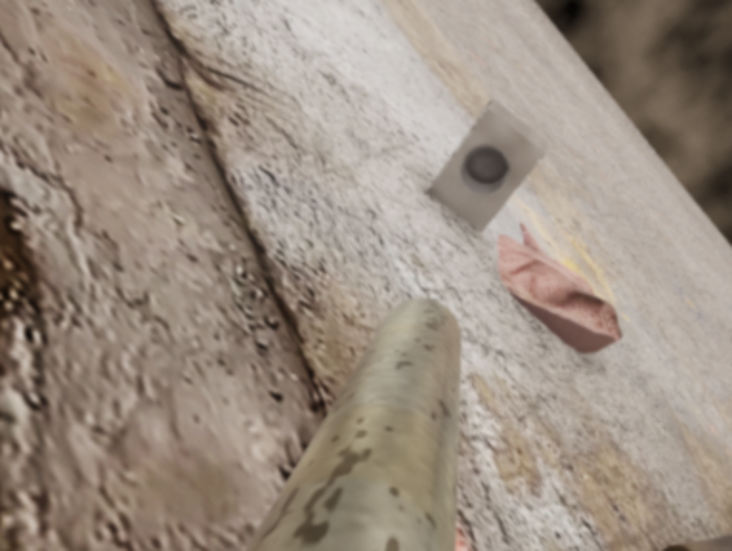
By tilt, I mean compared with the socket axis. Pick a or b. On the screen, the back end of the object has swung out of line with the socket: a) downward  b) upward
b

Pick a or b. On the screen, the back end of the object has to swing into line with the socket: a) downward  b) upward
a

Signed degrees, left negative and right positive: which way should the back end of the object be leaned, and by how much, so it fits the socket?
-4.6°

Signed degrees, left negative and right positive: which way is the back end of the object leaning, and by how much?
+4.6°

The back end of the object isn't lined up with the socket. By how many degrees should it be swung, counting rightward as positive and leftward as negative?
-4.6°

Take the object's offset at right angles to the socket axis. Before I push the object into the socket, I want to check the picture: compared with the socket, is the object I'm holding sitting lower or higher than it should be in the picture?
lower

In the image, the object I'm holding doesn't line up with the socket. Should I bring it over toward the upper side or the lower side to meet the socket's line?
upper

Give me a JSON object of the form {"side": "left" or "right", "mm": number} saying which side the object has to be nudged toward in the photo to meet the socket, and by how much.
{"side": "right", "mm": 5}

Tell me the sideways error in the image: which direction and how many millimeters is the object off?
Left, 5 mm

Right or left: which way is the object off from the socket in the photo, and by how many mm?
Left, 5 mm
